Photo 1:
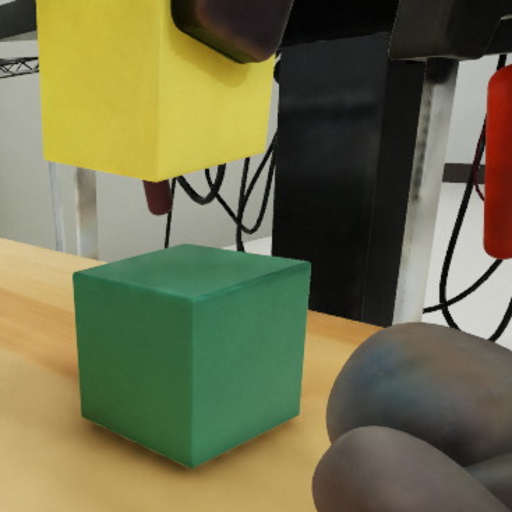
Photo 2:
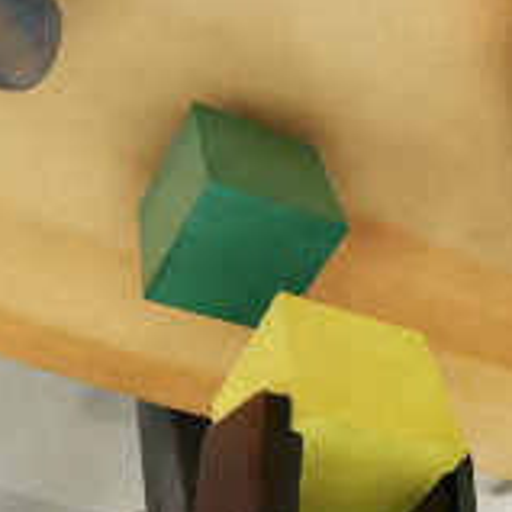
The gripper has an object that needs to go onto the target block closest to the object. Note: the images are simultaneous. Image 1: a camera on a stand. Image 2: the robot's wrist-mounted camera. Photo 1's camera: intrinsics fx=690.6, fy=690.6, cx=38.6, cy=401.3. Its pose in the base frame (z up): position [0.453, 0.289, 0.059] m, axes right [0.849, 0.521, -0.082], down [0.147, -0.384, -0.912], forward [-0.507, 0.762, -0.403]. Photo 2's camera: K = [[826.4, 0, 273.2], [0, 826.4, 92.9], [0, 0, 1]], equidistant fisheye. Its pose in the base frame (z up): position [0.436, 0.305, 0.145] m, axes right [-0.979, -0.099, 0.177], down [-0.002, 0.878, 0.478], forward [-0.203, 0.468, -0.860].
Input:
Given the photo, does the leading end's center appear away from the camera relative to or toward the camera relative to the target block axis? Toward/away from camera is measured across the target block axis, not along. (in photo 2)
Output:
away
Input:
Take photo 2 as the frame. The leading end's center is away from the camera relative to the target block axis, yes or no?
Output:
yes
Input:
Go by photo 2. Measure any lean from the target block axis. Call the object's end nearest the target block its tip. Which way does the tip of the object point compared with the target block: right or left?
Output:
Right
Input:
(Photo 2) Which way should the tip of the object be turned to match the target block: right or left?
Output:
Left
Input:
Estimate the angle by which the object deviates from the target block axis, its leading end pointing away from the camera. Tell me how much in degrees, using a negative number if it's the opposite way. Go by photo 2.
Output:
6
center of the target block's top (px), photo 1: (188, 266)
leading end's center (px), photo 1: (152, 157)
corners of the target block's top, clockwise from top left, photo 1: (69, 271), (184, 242), (314, 260), (193, 299)
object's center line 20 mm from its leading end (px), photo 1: (155, 34)
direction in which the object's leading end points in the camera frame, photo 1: [0.05, 0.86, 0.51]
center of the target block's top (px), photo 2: (245, 265)
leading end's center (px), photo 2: (316, 370)
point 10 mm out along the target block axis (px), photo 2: (254, 302)
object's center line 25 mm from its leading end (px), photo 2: (339, 475)
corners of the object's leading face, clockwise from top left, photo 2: (278, 288), (424, 332), (348, 437), (210, 403)
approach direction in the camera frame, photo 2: [-0.18, -0.48, 0.86]
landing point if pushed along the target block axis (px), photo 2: (297, 305)
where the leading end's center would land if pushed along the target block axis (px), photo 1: (153, 250)
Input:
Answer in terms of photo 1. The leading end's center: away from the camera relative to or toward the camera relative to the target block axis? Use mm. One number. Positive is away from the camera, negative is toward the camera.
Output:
14.2
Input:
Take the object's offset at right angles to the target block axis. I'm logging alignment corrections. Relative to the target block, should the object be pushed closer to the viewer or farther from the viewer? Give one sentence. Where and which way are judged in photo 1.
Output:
It should be pushed closer to the viewer.
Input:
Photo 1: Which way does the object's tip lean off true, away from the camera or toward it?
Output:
Away
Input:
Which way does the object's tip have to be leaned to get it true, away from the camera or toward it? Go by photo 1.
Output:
Toward
